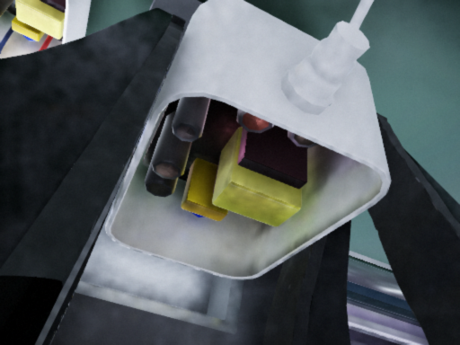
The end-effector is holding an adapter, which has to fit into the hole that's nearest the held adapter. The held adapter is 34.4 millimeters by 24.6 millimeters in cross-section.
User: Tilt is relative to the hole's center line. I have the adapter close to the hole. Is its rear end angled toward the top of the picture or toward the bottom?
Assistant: Top
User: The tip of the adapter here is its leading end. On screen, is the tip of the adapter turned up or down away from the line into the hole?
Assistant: down
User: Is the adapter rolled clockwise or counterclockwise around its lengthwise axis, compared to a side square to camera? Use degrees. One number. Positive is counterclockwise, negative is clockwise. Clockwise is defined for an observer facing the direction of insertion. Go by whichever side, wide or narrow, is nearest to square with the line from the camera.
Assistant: 22
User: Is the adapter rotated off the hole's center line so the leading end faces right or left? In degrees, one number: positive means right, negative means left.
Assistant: -3
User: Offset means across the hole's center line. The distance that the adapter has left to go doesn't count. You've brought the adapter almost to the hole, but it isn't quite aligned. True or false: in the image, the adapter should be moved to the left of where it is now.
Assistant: True
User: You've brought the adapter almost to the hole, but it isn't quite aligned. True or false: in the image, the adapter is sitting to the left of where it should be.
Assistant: False
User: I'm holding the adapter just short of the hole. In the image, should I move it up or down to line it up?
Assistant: down
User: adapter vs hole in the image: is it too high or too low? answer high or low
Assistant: high
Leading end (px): (188,216)
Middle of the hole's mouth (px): (166,244)
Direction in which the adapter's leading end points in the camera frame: [-0.42, 0.51, 0.75]
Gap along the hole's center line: 3.0 mm
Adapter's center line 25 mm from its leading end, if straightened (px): (226,174)
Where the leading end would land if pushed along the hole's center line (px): (184,220)
